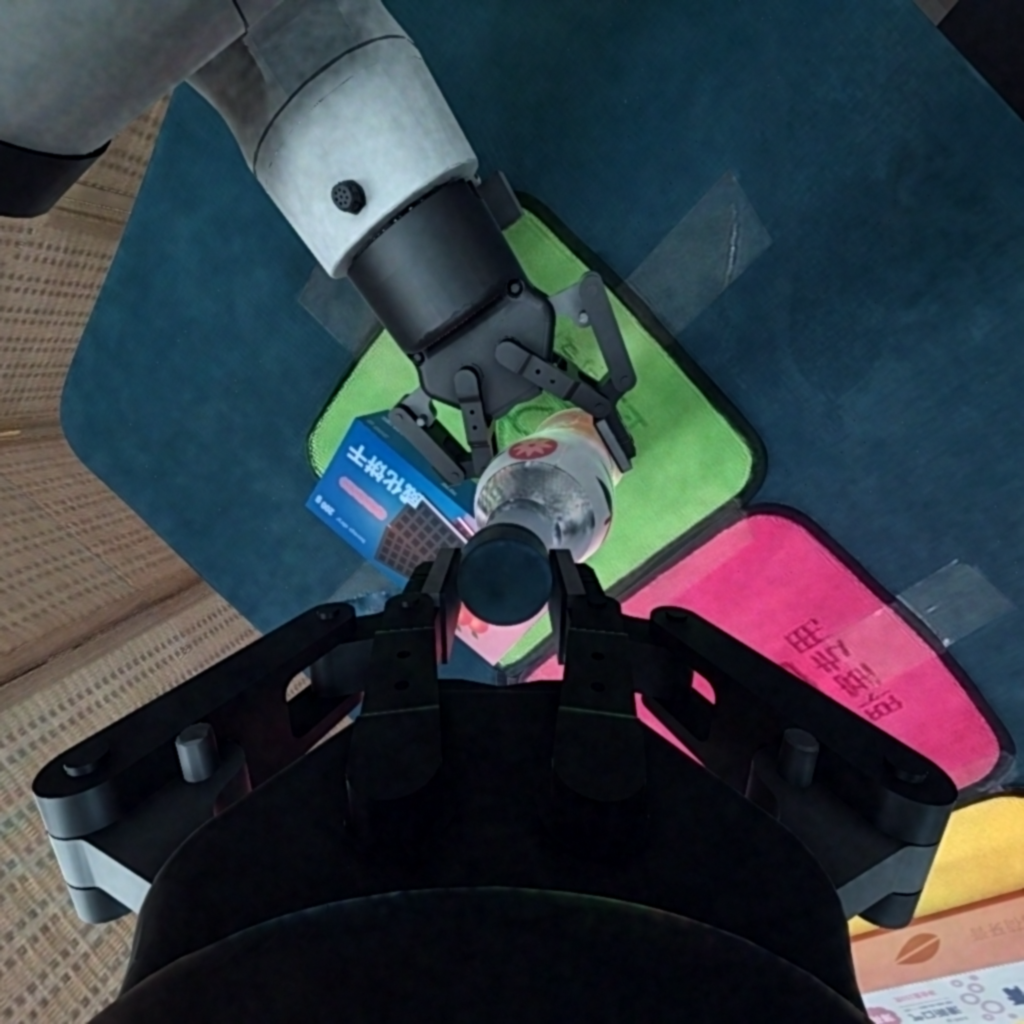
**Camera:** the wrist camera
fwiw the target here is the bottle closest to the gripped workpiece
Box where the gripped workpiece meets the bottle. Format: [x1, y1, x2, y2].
[460, 490, 590, 620]
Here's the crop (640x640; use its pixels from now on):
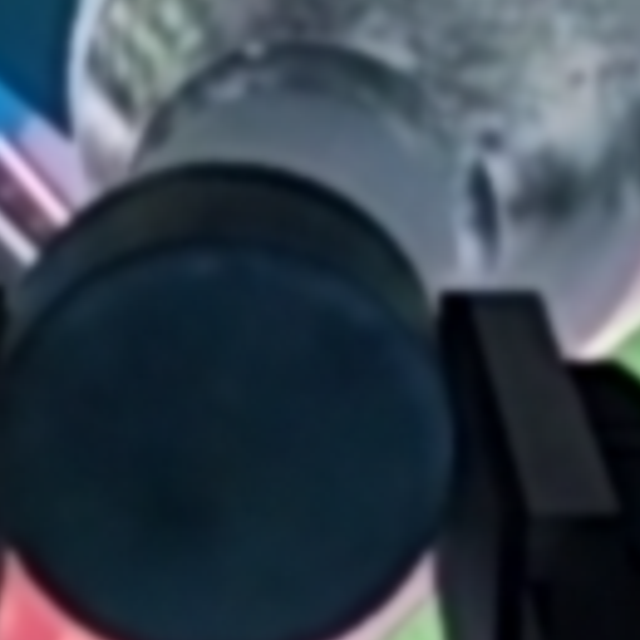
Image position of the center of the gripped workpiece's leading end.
(222, 368)
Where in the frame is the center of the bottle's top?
(243, 323)
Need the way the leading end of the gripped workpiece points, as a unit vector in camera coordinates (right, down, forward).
[0.00, -0.26, 0.97]
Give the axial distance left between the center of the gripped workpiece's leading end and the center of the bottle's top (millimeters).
5
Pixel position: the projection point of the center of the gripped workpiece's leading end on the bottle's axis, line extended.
(225, 349)
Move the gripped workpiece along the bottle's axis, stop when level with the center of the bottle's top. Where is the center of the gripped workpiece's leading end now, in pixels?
(240, 341)
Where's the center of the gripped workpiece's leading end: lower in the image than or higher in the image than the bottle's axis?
lower
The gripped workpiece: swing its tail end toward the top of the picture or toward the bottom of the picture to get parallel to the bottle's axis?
down
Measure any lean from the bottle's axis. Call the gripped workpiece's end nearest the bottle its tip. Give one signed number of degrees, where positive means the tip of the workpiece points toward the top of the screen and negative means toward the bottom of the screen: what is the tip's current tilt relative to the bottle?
-3
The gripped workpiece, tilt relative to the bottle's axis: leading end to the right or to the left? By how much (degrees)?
16° left
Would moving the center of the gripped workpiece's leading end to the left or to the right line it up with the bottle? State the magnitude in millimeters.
0 mm
